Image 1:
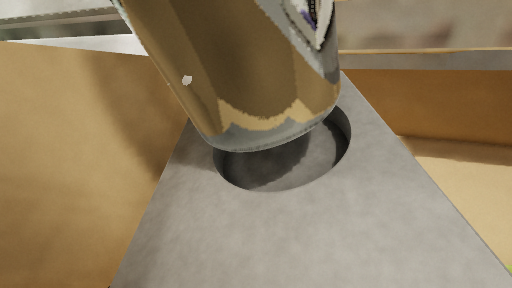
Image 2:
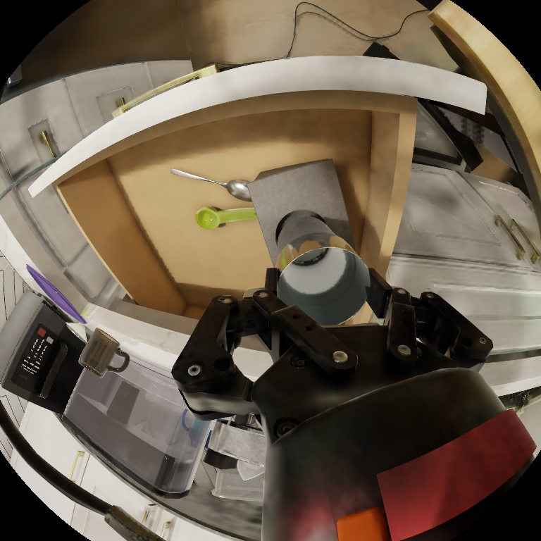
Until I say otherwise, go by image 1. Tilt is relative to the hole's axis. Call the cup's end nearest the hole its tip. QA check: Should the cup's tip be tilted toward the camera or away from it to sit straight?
The tip should be tilted 10° away from the camera.
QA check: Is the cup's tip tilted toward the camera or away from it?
The tip is tilted 10° toward the camera.
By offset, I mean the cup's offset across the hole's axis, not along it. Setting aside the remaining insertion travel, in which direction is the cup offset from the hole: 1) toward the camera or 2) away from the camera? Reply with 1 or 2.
2
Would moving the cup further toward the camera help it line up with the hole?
Yes
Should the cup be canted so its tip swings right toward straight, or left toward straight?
Left
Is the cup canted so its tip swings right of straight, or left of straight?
Right
